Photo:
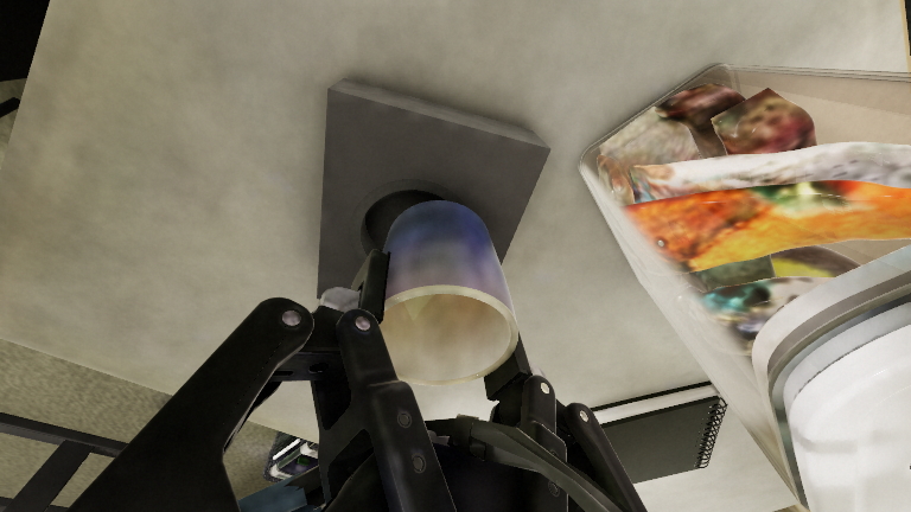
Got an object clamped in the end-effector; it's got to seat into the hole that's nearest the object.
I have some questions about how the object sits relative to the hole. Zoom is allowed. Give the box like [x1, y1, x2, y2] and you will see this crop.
[320, 160, 590, 430]
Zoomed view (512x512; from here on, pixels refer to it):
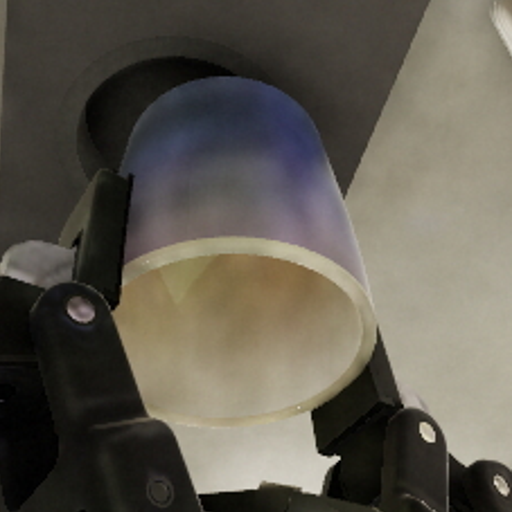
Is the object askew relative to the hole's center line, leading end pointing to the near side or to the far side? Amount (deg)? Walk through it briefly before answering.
Leading end at (225, 156)
50 mm back along its center line: (228, 289)
If it were straight, that would be at (232, 278)
The difference has a component of 10.8 px to the far side
At about 3.28 px/mm, that's 10.8 / 3.28 = 3.3 mm
Its back end leans asin(3.3 / 50) = 4° that way, so its leading end points to the near side
Answer: Near side, 4 degrees
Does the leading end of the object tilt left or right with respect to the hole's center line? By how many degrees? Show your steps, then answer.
Leading end at (225, 156)
50 mm back along its center line: (228, 289)
If it were straight, that would be at (232, 278)
The difference has a component of 3.8 px left
At about 4.53 px/mm, that's 3.8 / 4.53 = 0.8 mm
Its back end leans asin(0.8 / 50) = 1° that way, so its leading end points right
Answer: Right, 1 degree
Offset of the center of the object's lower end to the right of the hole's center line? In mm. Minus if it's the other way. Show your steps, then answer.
Leading end at (225, 156), hole at (178, 148)
Gap along the axis ≈ 8.5 mm
Pushed straight in, it lands at (224, 140)
Its miss has a component of 46.6 px right
Scale that way ≈ 3.4 px/mm
Offset = 46.6 / 3.4 = 13.7 mm
Answer: +13.7
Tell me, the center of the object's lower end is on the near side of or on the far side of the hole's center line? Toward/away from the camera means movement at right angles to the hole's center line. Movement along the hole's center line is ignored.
Near side
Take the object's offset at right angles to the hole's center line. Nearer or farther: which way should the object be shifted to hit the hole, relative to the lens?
Farther
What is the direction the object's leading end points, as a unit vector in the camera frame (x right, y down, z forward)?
[-0.05, -0.63, 0.78]
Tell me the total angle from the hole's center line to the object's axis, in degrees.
4 degrees
